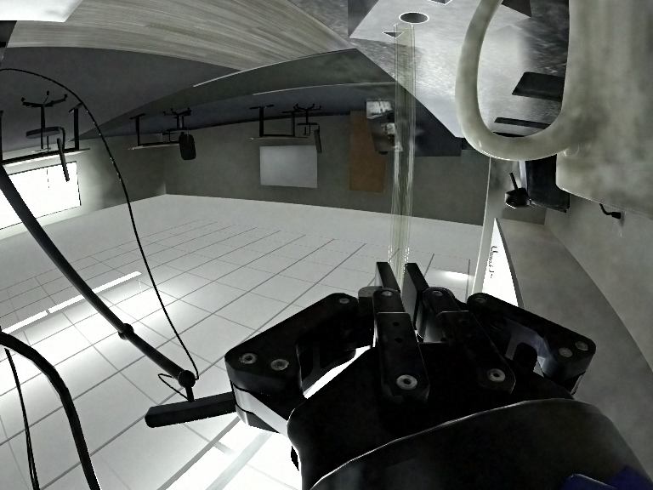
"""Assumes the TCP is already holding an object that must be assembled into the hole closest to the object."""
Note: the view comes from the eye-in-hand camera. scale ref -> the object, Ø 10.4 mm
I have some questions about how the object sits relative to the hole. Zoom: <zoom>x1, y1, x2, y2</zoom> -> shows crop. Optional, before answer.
<zoom>350, 0, 450, 100</zoom>
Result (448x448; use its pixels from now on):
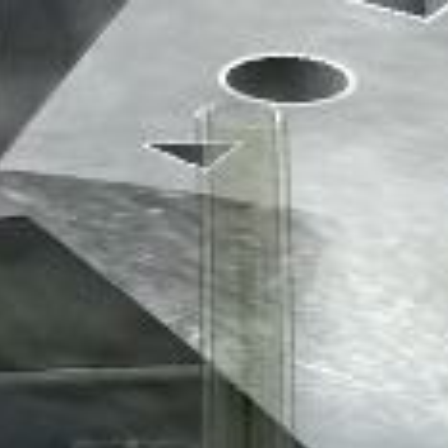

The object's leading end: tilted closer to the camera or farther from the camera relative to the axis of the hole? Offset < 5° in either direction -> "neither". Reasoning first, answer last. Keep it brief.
If it were straight, the object would be seen about 67° from end-on
It's seen about 66° from end-on
Its rear end leans 67 - 66 = 1° closer to the camera, so its leading end points farther from the camera
Answer: neither

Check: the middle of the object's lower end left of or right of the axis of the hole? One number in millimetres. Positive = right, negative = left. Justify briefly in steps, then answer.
Leading end at [241, 114], hole at [287, 80]
Gap along the axis ≈ 3.0 mm
Pushed straight in, it lands at [240, 92]
Its miss has a component of 47.4 px left
Scale that way ≈ 8.9 px/mm
Offset = 47.4 / 8.9 = 5.3 mm
Answer: -5.3

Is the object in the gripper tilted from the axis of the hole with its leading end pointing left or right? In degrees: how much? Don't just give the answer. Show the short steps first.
Leading end at [241, 114]
30 mm back along its center line: [246, 352]
If it were straight, that would be at [246, 353]
The difference has a component of 0.5 px right
At about 8.99 px/mm, that's 0.5 / 8.99 = 0.1 mm
Its rear end leans asin(0.1 / 30) = 0° that way
Answer: 0°

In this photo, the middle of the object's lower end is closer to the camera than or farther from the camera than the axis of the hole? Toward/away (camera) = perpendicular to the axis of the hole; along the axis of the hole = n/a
Farther
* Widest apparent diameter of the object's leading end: 91 px
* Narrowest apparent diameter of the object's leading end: 34 px
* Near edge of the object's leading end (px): [239, 97]
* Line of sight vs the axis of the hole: 66°
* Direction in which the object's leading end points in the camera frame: [0.01, -0.95, -0.30]
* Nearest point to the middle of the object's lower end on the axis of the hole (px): [288, 103]
